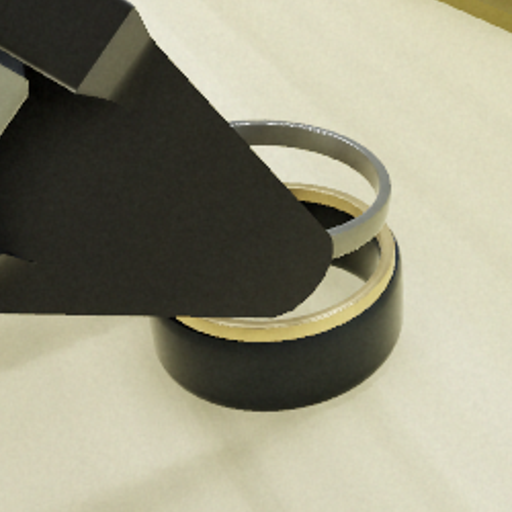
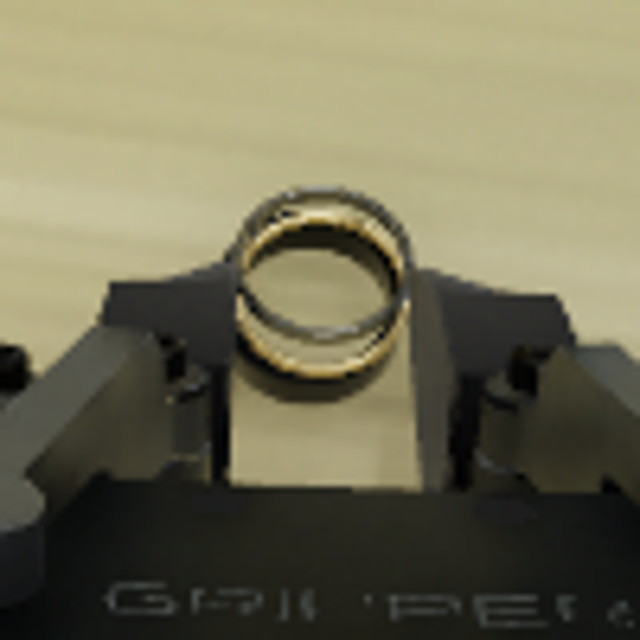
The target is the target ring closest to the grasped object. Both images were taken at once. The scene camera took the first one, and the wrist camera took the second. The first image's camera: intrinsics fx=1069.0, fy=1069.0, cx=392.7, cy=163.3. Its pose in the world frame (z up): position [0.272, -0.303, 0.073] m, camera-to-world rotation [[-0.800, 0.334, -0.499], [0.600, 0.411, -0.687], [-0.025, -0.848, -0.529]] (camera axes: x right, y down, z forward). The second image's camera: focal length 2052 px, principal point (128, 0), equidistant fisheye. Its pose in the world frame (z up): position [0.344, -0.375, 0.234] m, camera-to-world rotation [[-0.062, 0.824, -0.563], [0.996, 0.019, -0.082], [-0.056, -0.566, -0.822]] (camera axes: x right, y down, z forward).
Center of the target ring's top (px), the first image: (273, 246)
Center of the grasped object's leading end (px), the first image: (266, 199)
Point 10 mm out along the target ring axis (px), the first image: (262, 148)
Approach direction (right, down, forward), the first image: [0.02, 0.85, 0.53]
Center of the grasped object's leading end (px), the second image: (322, 269)
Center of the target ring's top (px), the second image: (321, 288)
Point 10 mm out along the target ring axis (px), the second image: (323, 249)
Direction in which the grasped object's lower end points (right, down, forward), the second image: [0.03, 0.67, 0.75]
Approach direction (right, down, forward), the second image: [0.06, 0.57, 0.82]
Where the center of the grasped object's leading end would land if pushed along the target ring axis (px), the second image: (321, 289)
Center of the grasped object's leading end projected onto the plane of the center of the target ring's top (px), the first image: (271, 246)

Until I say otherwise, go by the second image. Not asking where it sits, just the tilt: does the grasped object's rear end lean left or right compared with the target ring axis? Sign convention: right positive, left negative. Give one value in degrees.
+1

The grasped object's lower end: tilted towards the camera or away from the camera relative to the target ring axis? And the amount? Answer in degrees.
Towards, 7°

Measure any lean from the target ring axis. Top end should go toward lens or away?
toward

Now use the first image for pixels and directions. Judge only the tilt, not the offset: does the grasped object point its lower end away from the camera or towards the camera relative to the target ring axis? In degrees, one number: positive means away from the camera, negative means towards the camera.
-2

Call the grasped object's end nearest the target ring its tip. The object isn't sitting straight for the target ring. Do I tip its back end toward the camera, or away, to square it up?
Toward
